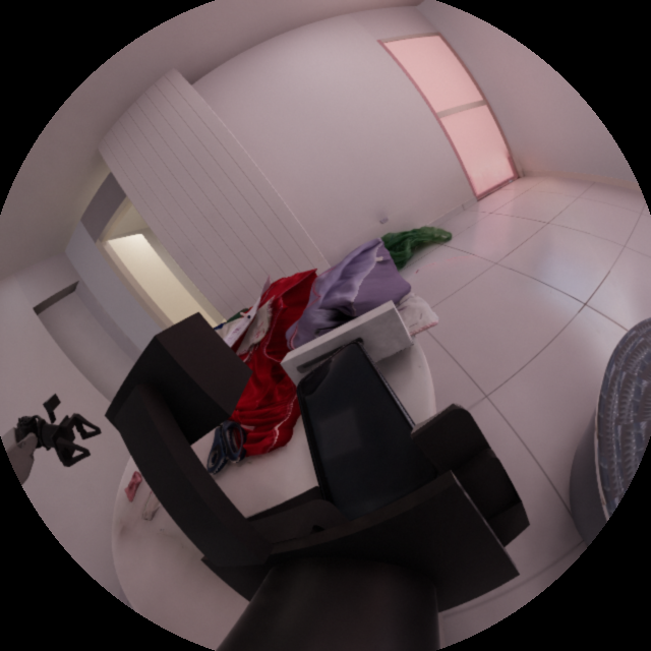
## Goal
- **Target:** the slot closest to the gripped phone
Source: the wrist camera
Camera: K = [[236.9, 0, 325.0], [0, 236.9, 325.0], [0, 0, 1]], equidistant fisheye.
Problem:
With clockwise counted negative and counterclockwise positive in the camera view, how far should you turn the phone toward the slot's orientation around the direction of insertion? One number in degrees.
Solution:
-6°

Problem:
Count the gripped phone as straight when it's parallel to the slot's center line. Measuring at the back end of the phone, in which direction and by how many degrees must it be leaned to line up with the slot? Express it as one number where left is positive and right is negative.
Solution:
+26°
